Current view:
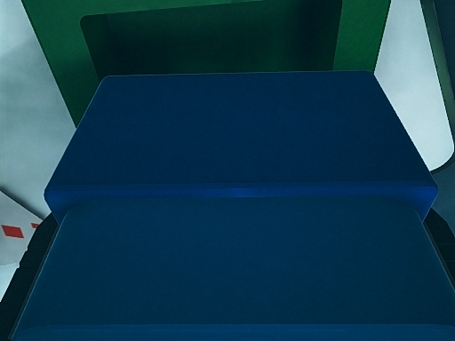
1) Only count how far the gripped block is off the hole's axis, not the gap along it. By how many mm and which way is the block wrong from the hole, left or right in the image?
3 mm right
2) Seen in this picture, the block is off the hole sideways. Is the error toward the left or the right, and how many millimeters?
Toward the right, 3 mm
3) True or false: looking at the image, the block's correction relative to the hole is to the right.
False
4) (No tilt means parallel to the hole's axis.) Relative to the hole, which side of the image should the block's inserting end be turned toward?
Left
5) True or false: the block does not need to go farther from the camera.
True
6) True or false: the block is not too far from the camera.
False
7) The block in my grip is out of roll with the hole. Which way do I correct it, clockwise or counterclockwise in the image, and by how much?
Counterclockwise, by 2°.
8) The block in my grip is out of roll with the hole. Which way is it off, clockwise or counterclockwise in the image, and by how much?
Clockwise, by 2°.
